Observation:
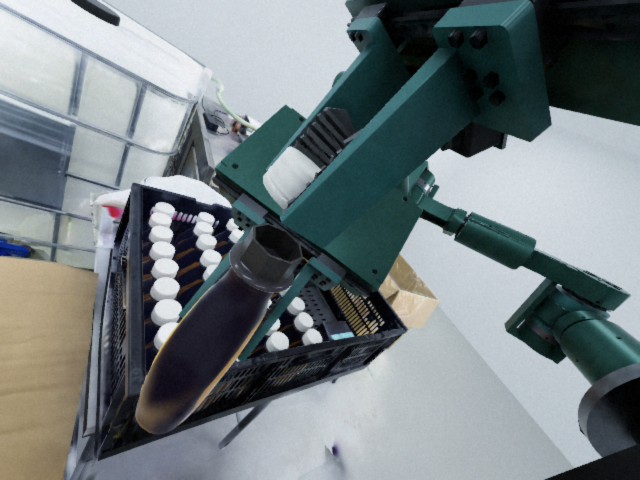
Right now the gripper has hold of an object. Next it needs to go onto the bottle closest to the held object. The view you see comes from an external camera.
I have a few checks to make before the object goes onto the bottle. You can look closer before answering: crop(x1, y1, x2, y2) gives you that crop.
crop(190, 180, 370, 360)
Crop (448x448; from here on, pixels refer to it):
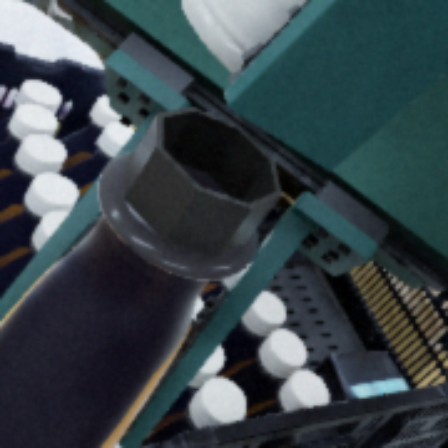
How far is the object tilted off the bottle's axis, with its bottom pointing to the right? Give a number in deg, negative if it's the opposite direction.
-8.6
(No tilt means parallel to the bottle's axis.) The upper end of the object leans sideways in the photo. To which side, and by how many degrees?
Right, 8.6°
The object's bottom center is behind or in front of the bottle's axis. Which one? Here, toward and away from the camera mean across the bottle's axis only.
in front
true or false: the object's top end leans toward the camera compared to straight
false
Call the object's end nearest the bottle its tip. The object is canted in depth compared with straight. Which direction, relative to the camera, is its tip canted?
Toward the camera
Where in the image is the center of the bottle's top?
[221, 154]
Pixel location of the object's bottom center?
[257, 56]
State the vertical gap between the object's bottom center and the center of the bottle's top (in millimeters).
24.0
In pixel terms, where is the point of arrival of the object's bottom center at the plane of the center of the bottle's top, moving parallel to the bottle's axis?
[198, 146]
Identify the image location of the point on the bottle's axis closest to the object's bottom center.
[280, 67]
